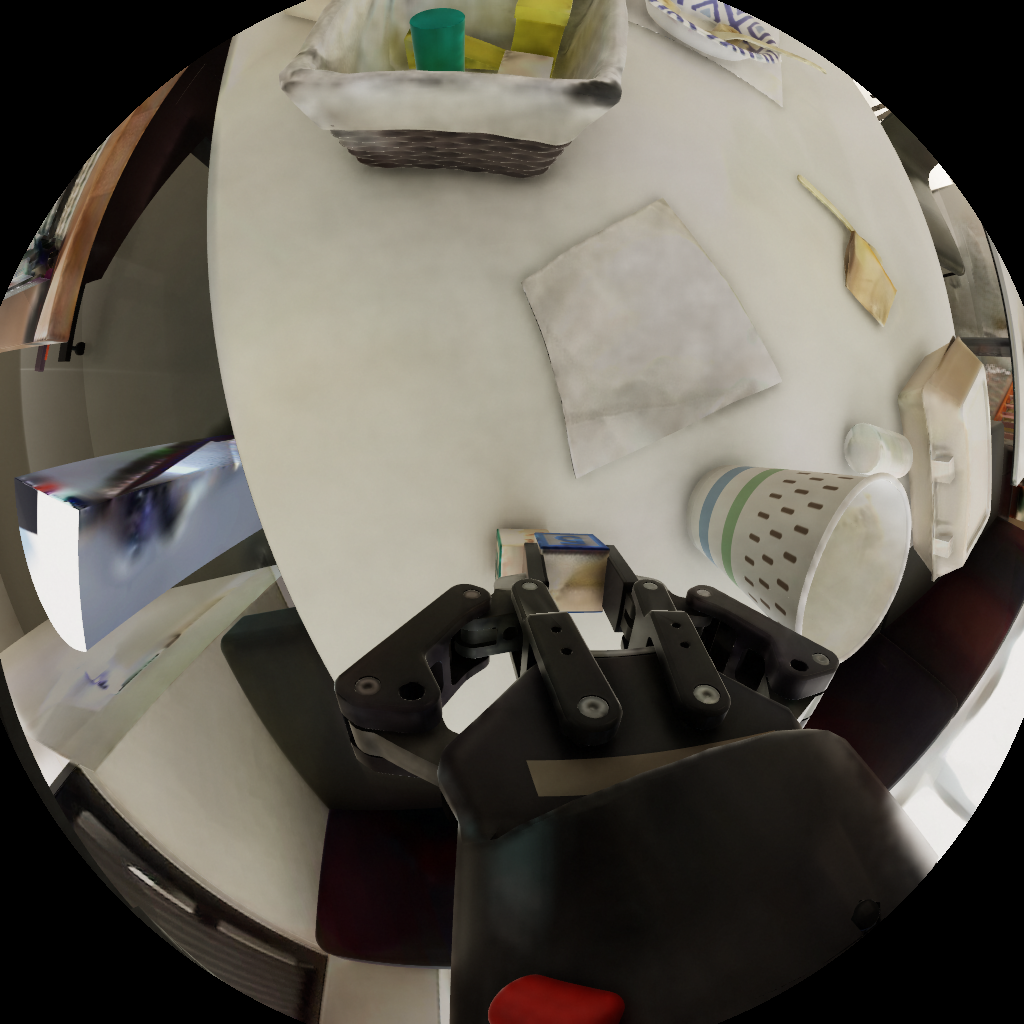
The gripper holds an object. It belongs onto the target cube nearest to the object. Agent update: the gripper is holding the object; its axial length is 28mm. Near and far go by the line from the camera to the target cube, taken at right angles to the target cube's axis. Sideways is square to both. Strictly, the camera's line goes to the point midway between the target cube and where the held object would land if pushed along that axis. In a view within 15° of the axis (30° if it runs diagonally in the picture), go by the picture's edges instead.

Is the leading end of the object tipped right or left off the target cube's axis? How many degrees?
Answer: Right, 0.8°
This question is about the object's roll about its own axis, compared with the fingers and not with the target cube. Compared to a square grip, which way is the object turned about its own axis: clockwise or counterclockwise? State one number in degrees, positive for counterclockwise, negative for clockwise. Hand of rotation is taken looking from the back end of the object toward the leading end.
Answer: 0.1
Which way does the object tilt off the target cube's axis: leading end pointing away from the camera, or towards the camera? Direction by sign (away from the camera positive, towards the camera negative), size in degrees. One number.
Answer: 6.5
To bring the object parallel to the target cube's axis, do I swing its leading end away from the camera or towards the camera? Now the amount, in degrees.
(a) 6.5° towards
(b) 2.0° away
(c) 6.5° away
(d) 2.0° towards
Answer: a
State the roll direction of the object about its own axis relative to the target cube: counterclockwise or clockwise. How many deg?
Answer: 0.0°
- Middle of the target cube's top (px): (528, 573)
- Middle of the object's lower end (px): (562, 562)
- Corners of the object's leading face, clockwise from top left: (533, 532), (593, 533), (588, 590), (530, 589)
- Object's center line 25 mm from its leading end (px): (571, 578)
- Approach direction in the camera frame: [-0.09, -0.25, 0.96]
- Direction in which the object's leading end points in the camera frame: [-0.04, -0.15, 0.99]
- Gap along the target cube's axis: 4.3 mm
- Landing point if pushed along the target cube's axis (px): (560, 558)
